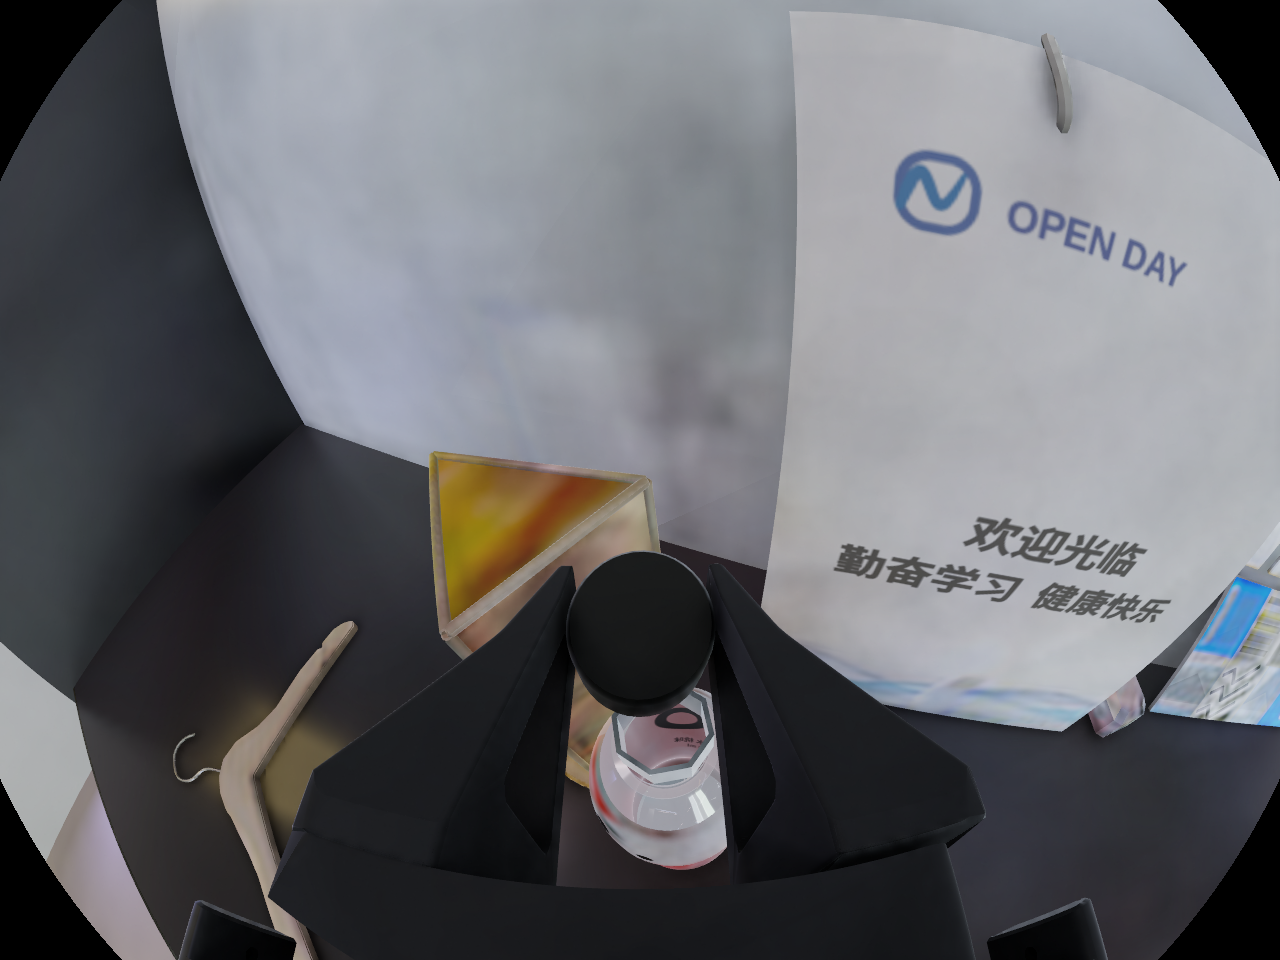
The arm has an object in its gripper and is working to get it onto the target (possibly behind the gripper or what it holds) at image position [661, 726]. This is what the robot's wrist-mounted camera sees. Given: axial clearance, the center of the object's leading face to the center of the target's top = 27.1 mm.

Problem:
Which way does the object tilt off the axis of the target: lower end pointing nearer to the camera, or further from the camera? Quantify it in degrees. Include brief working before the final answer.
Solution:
Lower end at (641, 644)
10 mm back along its center line: (641, 632)
If it were straight, that would be at (635, 622)
The difference has a component of 10.2 px nearer to the camera
At about 4.17 px/mm, that's 10.2 / 4.17 = 2.4 mm
Its upper end leans asin(2.4 / 10) = 14° that way, so its lower end points further from the camera
Final answer: Further, 14°
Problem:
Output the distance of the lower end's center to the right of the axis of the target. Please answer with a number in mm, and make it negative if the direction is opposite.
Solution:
-0.1
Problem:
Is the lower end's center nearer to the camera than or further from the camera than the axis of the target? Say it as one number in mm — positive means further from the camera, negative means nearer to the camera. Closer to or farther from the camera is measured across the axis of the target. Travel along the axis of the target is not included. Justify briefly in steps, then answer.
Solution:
Lower end at (641, 644), target at (661, 726)
Gap along the axis ≈ 27.1 mm
Pushed straight on, it lands at (651, 688)
Its miss has a component of 38.9 px further from the camera
Scale that way ≈ 3.43 px/mm
Offset = 38.9 / 3.43 = 11.3 mm
Final answer: +11.3
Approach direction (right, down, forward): [0.11, 0.72, 0.69]
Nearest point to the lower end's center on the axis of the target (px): (652, 689)
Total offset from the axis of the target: 11.3 mm
